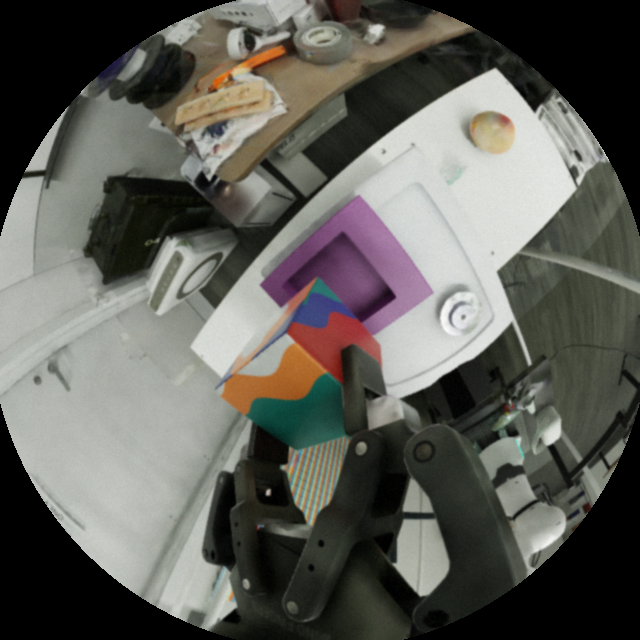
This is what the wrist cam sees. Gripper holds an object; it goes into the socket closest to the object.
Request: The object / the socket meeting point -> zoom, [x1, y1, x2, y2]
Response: [230, 180, 500, 450]
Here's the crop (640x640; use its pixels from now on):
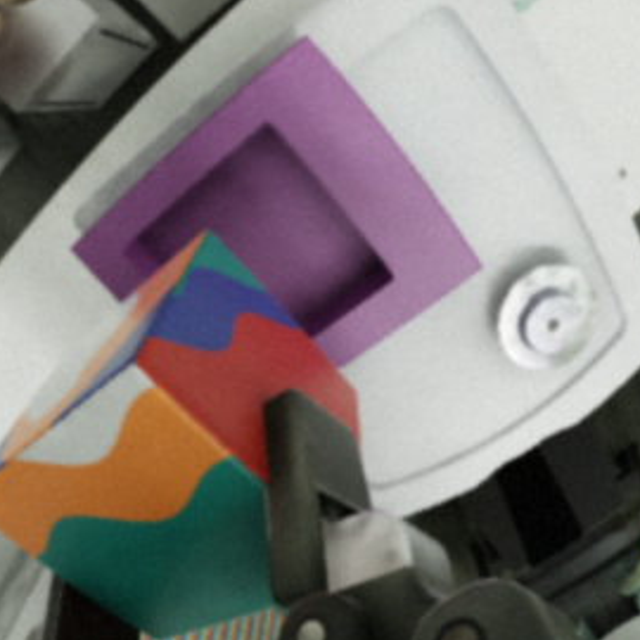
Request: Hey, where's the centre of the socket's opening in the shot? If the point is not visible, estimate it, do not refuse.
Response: [256, 262]
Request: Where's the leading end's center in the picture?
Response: [205, 373]
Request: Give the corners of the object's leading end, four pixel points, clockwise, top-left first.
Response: [63, 355], [209, 225], [359, 391], [203, 481]
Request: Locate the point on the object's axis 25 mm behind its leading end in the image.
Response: [184, 435]
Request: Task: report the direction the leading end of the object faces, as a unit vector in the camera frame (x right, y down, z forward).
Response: [0.17, -0.49, 0.86]
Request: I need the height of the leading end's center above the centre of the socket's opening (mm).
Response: 39.2
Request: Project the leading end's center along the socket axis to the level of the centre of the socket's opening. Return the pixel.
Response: [225, 316]
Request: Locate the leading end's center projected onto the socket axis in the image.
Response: [244, 308]
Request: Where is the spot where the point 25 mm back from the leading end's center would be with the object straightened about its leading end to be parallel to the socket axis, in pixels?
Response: [187, 427]
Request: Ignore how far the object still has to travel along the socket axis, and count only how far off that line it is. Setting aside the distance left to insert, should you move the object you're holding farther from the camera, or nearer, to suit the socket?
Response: Nearer
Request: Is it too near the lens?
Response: No
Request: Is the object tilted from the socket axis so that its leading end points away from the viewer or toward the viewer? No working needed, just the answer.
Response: Toward
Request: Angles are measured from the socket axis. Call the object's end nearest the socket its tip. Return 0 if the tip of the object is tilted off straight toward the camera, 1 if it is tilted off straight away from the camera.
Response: 0
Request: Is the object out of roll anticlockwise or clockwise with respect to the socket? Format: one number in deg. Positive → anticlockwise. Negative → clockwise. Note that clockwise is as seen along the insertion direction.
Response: 1
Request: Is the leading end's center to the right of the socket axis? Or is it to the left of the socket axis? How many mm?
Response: 4.4 mm left
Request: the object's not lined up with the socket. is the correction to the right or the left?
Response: to the right
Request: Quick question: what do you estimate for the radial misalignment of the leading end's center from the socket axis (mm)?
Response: 21.0
